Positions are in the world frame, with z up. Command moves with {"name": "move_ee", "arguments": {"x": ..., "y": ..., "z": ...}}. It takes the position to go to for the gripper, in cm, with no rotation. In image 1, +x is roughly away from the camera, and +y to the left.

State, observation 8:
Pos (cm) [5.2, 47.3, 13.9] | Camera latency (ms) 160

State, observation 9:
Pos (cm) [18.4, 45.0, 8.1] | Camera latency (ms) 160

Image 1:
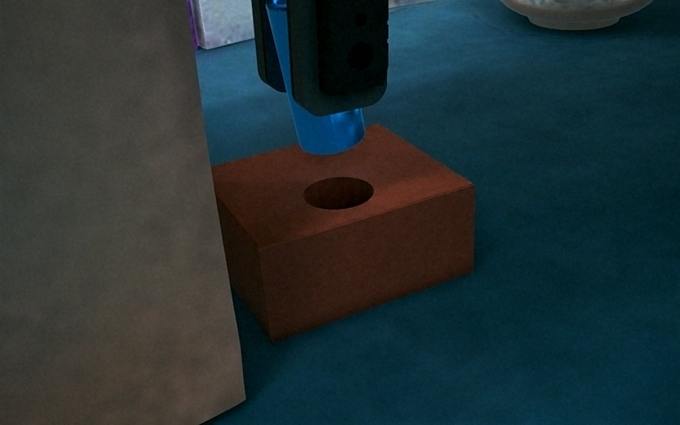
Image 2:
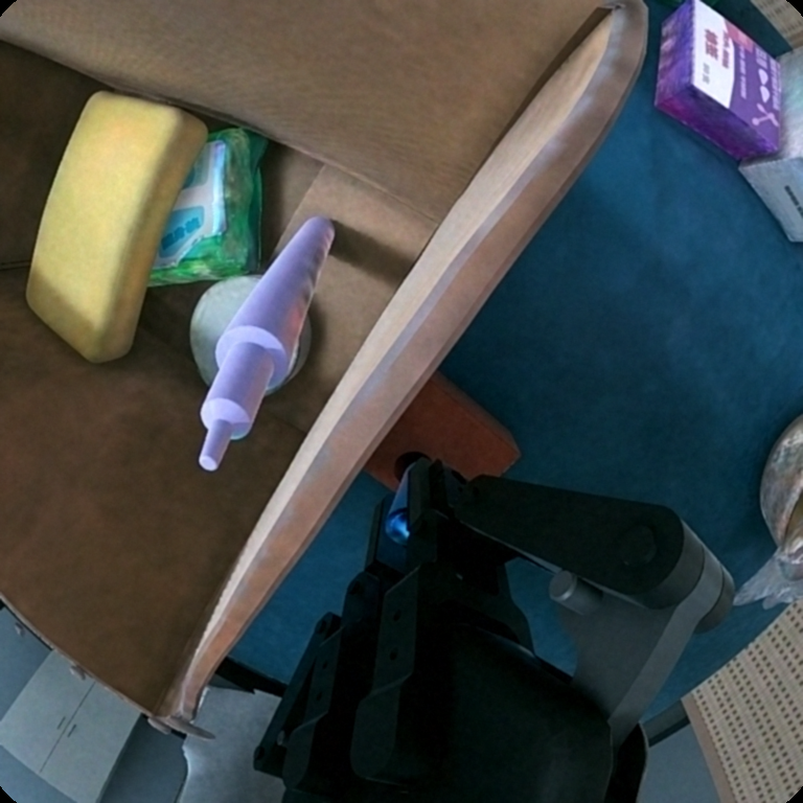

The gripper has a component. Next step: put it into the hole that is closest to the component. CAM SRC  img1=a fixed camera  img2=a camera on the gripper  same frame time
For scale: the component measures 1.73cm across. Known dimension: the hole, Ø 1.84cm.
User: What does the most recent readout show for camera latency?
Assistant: 160 ms
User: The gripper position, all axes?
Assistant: [18.4, 45.0, 8.1]
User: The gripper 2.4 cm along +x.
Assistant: {"name": "move_ee", "arguments": {"x": 20.8, "y": 45.0, "z": 8.1}}
